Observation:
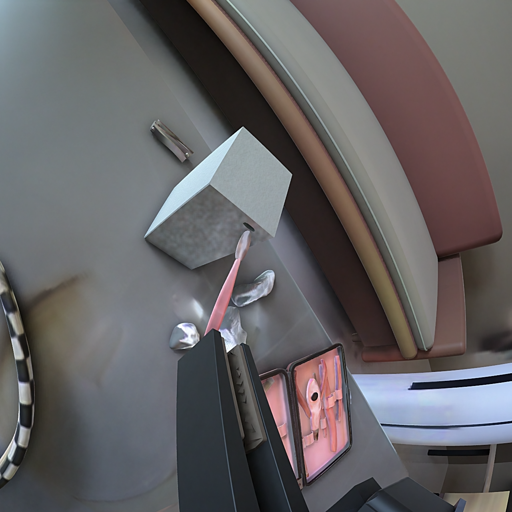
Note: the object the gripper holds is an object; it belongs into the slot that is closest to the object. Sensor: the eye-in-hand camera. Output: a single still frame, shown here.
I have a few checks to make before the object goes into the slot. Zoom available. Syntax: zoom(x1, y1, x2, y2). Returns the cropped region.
zoom(210, 210, 310, 310)
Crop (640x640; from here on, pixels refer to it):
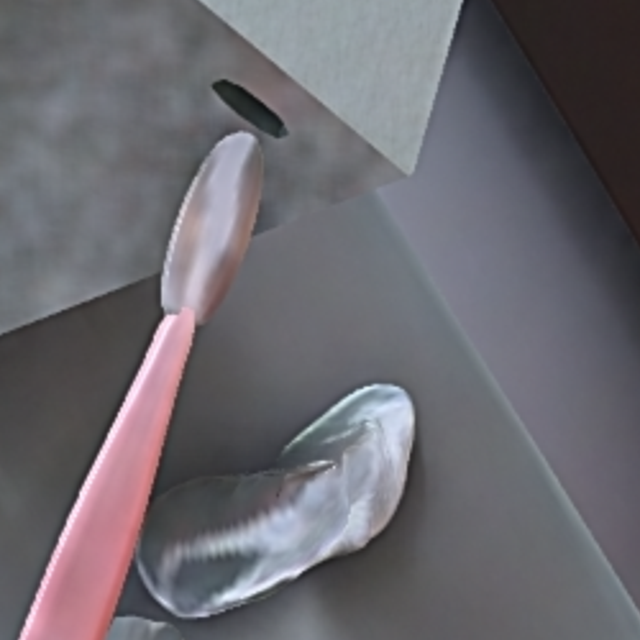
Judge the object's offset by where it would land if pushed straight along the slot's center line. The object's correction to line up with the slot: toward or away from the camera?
Toward
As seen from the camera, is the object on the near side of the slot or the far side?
far
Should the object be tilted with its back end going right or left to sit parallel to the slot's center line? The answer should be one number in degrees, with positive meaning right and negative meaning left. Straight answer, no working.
0
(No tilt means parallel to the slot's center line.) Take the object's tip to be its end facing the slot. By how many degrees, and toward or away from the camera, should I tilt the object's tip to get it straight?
11 degrees, away from the camera.
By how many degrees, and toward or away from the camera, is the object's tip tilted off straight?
11 degrees, toward the camera.
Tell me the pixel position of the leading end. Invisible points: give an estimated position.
x=247, y=137
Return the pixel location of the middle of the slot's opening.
x=251, y=109
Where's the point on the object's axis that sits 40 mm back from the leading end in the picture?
x=76, y=606
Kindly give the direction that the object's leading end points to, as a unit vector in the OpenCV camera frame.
[0.30, -0.89, 0.35]
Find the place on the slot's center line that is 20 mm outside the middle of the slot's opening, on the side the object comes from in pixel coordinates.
x=175, y=315
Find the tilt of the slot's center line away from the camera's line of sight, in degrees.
54°
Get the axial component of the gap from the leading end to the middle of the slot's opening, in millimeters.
1.3 mm
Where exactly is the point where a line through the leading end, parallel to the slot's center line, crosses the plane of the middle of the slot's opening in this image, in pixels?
x=251, y=125
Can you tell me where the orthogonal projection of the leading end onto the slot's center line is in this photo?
x=246, y=121
